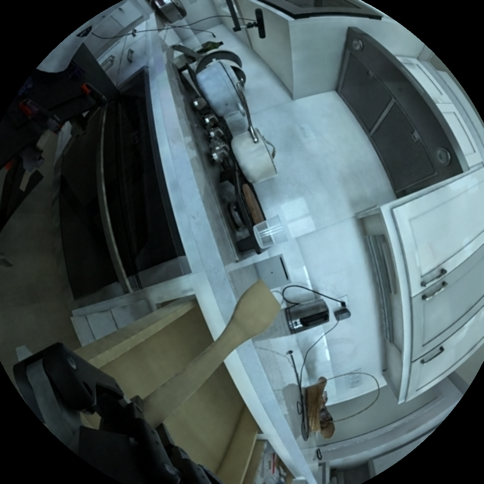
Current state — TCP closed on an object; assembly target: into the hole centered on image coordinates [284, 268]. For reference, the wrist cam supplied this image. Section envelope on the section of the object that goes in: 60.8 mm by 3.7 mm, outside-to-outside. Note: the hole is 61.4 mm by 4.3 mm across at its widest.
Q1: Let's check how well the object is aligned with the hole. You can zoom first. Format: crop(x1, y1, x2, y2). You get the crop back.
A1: crop(140, 210, 340, 410)
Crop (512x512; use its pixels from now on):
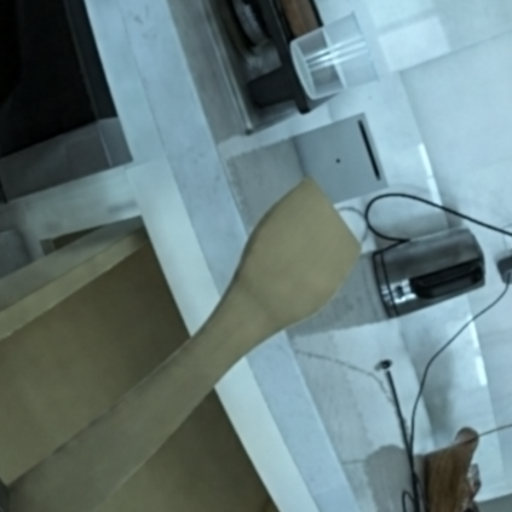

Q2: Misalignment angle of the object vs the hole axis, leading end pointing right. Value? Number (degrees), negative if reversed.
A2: 14.6

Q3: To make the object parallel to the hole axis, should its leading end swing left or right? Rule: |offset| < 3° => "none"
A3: left

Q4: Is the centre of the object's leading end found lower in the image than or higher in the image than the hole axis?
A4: lower

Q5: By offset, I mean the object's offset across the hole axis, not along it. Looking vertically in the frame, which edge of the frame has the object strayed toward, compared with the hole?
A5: The bottom edge

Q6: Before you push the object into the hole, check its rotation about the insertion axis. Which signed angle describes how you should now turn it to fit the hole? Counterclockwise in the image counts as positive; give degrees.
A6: -15.9°

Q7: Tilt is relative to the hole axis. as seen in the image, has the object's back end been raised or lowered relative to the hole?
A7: it's been lowered.

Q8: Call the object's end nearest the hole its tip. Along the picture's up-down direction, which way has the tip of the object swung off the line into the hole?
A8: Upward
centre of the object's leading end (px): (336, 211)
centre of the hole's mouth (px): (369, 150)
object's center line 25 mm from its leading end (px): (320, 230)
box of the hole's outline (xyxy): [358, 123, 379, 177]
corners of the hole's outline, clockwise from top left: (358, 124), (362, 123), (379, 175), (376, 177)
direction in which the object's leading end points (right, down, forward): [0.49, -0.22, 0.84]
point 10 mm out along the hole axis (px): (369, 151)

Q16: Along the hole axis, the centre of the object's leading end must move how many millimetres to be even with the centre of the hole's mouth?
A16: Can't tell exactly when looking along the axis: about 186 to 240 mm. A look from the side would help.
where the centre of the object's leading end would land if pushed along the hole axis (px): (361, 164)
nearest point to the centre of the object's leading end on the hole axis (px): (351, 187)
